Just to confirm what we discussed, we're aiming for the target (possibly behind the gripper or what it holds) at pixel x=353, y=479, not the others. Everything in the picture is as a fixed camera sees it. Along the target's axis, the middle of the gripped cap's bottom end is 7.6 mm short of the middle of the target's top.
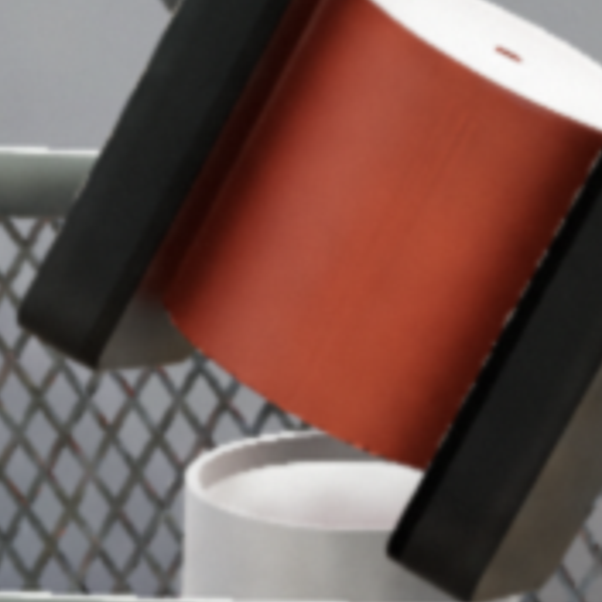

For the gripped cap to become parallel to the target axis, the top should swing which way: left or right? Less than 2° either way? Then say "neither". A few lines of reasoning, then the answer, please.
Bottom at (334, 382)
20 mm back along its center line: (470, 128)
If it were straight, that would be at (340, 97)
The difference has a component of 130.1 px right
At about 14.86 px/mm, that's 130.1 / 14.86 = 8.8 mm
Its top leans asin(8.8 / 20) = 26° that way, so its bottom points left
Answer: Left

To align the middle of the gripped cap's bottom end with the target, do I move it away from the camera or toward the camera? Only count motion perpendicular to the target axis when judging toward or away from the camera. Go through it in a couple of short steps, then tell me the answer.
Bottom at (334, 382), target at (353, 479)
Gap along the axis ≈ 7.6 mm
Pushed straight on, it lands at (331, 489)
Its miss has a component of 10.5 px toward the camera
Scale that way ≈ 4.38 px/mm
Offset = 10.5 / 4.38 = 2.4 mm
Answer: Away

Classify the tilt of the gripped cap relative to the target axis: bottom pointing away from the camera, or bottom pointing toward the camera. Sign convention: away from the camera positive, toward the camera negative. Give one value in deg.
-1

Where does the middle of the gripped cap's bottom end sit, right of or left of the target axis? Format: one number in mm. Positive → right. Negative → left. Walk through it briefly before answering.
Bottom at (334, 382), target at (353, 479)
Gap along the axis ≈ 7.6 mm
Pushed straight on, it lands at (331, 489)
Its miss has a component of 21.4 px left
Scale that way ≈ 14.61 px/mm
Offset = 21.4 / 14.61 = 1.5 mm
Answer: -1.5

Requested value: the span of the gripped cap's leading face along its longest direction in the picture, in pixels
392

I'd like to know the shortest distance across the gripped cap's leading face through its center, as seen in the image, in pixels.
97

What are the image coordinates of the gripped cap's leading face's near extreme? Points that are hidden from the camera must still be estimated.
(333, 438)

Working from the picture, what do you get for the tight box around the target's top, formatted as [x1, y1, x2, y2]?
[185, 430, 518, 530]

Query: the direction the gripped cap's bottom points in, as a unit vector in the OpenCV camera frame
[-0.46, 0.86, 0.21]

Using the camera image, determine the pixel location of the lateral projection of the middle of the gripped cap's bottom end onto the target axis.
(356, 372)

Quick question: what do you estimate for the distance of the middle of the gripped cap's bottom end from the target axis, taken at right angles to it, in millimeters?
2.8
